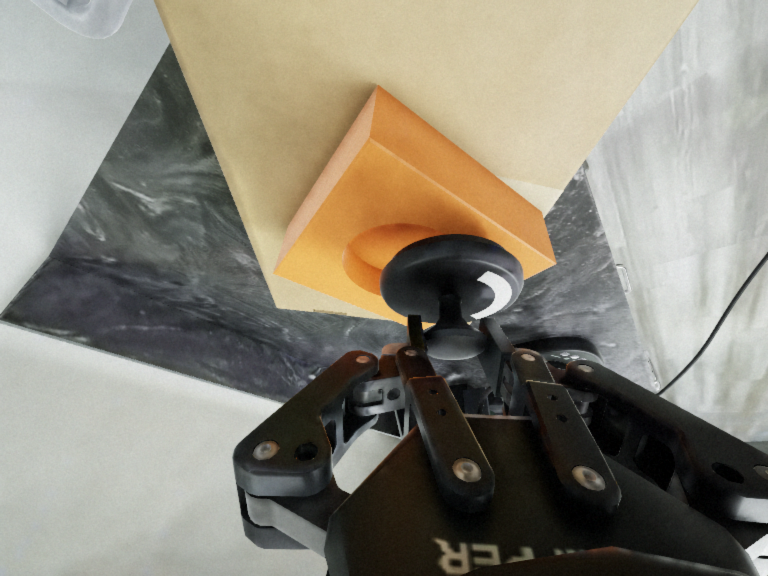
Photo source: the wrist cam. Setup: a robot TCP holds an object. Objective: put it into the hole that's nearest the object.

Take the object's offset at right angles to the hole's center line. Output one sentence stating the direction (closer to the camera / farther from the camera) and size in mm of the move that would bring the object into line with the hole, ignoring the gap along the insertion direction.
Move it 13.6 mm farther from the camera.
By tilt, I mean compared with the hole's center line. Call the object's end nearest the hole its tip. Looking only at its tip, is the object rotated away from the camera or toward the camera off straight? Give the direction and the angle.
Toward the camera, 3.4°
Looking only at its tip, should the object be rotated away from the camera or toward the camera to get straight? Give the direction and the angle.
Away from the camera, 3.4°
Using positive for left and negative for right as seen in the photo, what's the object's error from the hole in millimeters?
-26.6 mm
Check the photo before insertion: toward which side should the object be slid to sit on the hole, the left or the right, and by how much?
The left, 26.6 mm
